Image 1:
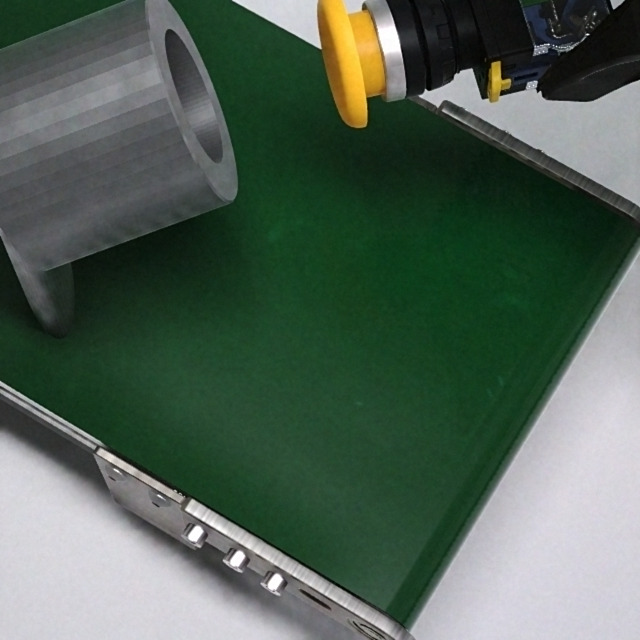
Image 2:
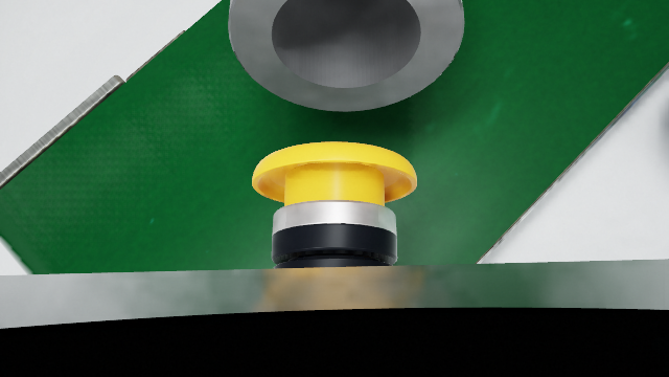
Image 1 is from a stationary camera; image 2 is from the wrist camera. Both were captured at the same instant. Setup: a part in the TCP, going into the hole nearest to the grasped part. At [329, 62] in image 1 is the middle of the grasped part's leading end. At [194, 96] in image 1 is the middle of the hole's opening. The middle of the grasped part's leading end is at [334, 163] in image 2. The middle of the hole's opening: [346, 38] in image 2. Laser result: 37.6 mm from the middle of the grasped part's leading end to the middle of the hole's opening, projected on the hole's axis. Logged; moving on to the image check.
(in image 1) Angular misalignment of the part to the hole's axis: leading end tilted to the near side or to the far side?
near side
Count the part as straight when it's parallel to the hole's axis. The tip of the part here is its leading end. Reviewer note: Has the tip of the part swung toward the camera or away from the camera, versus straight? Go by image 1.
The tip has swung 13.8° toward the camera.
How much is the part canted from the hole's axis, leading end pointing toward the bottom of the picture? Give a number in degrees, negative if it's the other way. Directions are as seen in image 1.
-7.4
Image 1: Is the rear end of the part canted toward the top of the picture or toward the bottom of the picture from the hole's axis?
down
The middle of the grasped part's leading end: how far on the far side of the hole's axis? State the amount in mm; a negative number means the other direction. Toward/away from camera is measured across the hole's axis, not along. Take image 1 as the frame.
+1.3
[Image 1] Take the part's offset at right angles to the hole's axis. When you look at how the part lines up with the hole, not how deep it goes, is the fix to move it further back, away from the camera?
No
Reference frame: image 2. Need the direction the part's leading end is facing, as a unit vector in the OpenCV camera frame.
[0.00, -0.96, 0.30]
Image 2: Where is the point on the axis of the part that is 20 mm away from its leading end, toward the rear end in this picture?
[334, 247]
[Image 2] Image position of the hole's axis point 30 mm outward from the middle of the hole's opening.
[347, 129]
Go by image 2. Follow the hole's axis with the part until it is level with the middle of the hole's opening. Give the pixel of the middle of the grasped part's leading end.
[333, 46]
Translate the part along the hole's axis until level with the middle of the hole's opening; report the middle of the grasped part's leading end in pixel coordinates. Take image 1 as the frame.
[200, 111]
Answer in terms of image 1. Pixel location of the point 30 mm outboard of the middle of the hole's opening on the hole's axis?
[296, 57]
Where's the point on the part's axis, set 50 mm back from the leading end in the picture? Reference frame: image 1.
[508, 20]
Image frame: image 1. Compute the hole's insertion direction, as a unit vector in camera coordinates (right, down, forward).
[-0.93, 0.33, 0.18]
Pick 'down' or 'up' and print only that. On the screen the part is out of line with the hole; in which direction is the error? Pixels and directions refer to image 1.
down
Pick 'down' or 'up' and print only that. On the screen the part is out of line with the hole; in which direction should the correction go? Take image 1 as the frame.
up
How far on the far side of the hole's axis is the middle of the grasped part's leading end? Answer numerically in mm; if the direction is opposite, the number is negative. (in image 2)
+3.1
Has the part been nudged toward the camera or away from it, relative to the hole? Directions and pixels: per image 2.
Away from it
